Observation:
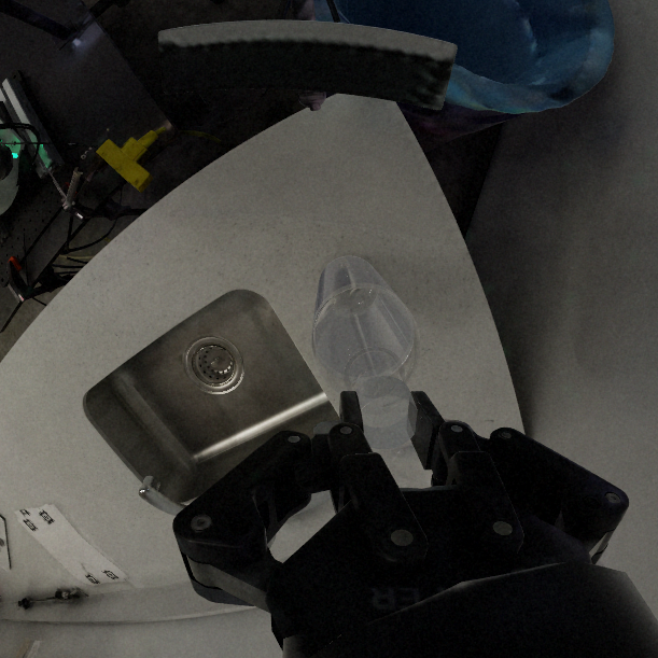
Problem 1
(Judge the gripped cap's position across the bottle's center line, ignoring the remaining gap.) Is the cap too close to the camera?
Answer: No.
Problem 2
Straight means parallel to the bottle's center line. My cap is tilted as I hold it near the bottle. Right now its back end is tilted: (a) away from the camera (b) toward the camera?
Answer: a
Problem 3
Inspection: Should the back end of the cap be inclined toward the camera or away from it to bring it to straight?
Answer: The back end should be inclined 4° toward the camera.
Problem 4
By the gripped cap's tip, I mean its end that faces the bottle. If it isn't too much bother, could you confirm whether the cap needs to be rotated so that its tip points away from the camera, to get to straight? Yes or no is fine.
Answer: Yes
